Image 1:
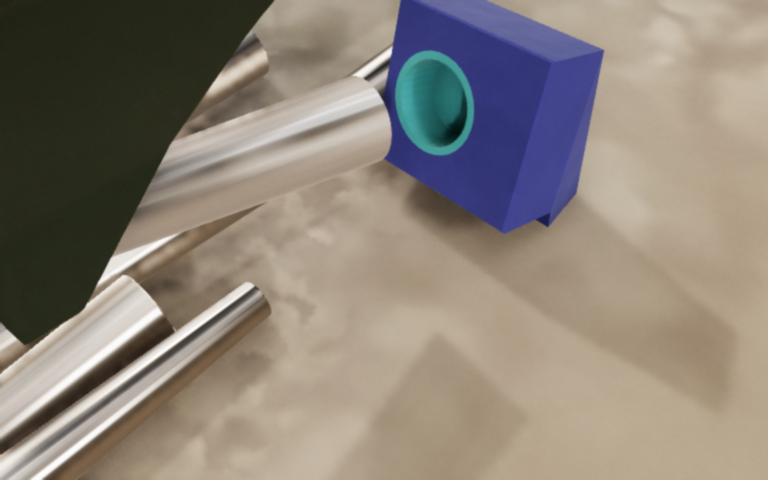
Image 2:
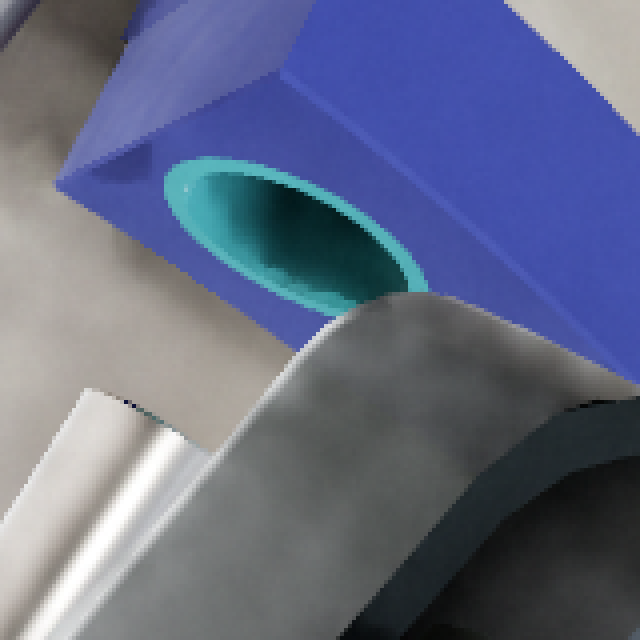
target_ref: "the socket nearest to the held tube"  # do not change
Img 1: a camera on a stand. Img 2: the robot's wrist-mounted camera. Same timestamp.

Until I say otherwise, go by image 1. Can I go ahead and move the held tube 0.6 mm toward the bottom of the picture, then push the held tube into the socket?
No. Swing the held tube's rear end 5° toward the top of the picture and 8° toward the viewer, pivoting on its leading end. Then make that move, and slide it straight in.
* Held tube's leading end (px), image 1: [364, 119]
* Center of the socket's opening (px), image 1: [432, 103]
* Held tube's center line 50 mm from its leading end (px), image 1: [169, 190]
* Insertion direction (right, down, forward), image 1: [0.70, -0.29, 0.65]
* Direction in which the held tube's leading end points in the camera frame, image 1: [0.77, -0.37, 0.52]
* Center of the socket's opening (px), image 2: [295, 245]
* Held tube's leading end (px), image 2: [186, 454]
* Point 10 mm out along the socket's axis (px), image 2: [253, 333]
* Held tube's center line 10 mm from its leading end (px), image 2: [123, 545]
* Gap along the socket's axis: 23.5 mm
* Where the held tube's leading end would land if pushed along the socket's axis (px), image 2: [291, 240]
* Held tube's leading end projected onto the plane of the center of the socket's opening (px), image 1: [431, 102]
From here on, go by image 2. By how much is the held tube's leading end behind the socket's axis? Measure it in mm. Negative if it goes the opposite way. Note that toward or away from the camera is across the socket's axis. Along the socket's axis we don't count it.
-0.5
